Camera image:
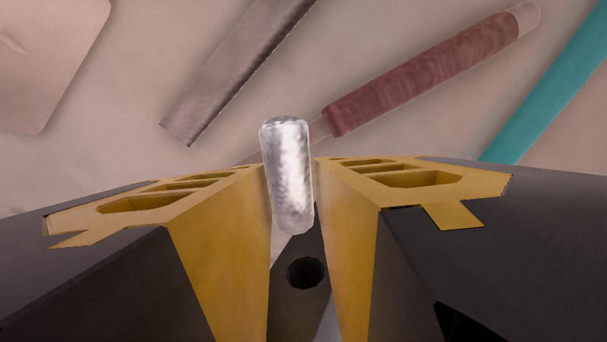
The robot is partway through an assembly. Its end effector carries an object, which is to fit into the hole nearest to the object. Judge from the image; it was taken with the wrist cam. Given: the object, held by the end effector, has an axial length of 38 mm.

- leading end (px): (295, 224)
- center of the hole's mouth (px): (305, 271)
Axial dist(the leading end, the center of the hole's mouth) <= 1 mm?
no
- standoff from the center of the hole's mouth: 18.0 mm
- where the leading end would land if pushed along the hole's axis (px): (303, 261)
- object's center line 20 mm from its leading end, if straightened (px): (284, 174)
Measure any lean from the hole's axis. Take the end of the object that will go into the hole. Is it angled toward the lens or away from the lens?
Away from the lens
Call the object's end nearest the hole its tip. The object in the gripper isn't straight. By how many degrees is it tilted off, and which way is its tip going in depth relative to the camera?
4°, tip away from the camera
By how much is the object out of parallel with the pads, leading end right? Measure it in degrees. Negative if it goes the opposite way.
0
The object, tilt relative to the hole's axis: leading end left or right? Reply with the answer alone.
left
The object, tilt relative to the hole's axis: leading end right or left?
left
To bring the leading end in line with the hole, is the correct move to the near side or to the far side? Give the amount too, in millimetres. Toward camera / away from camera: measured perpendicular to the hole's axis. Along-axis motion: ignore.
5.2 mm to the near side
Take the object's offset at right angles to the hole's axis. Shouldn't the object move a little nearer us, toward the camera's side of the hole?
Yes
